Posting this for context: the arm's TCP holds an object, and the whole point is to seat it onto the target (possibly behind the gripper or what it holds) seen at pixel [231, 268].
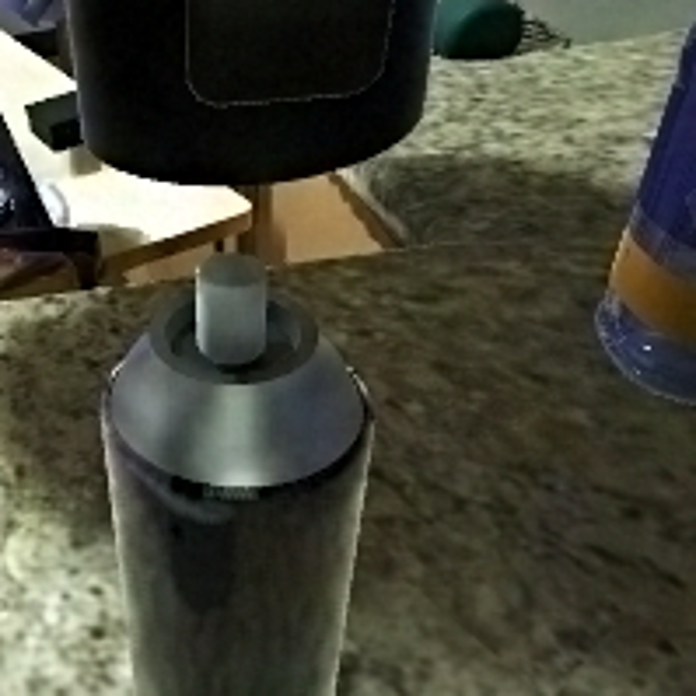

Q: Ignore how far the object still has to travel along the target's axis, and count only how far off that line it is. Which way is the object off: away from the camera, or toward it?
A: away
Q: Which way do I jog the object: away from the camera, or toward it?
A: toward
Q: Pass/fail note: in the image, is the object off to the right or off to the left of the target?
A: Off to the right
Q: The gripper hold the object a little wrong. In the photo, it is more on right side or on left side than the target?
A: Right side
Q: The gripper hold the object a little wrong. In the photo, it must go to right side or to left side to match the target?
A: Left side
